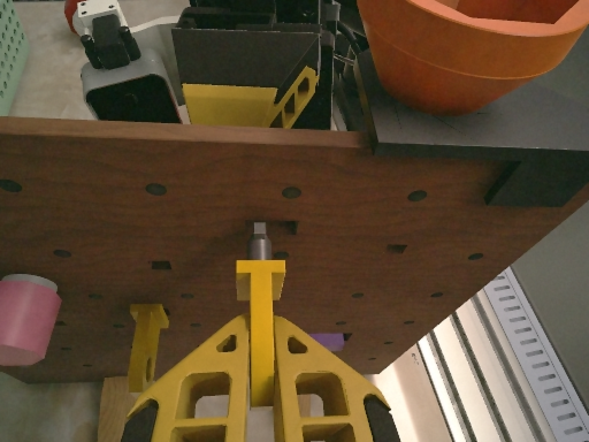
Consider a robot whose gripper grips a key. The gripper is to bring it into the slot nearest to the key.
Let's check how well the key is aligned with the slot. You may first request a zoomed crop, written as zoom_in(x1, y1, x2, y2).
zoom_in(130, 190, 360, 420)
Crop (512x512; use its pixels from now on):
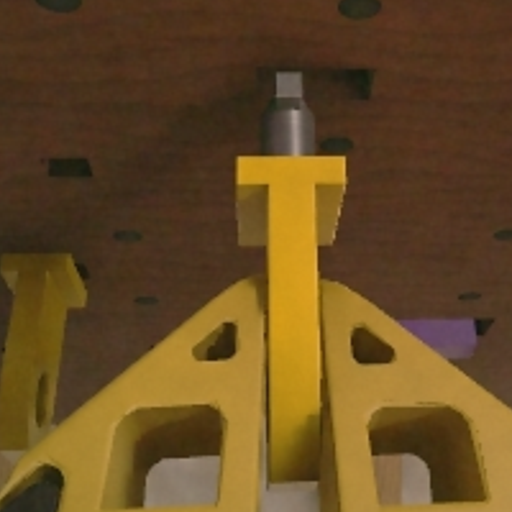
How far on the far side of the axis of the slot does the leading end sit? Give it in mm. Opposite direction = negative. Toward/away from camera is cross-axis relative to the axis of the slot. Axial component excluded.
-3.4
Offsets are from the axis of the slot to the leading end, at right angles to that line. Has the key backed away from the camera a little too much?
No
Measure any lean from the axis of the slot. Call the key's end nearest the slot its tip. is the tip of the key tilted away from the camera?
no
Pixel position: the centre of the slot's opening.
(314,83)
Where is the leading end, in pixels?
(286,97)
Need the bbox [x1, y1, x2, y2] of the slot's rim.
[256, 66, 375, 99]
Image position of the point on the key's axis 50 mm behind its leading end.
(292,462)
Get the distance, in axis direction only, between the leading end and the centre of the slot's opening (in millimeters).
4.6 mm
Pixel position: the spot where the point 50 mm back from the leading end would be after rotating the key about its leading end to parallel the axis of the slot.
(287,458)
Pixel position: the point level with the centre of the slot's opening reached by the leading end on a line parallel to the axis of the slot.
(286,71)
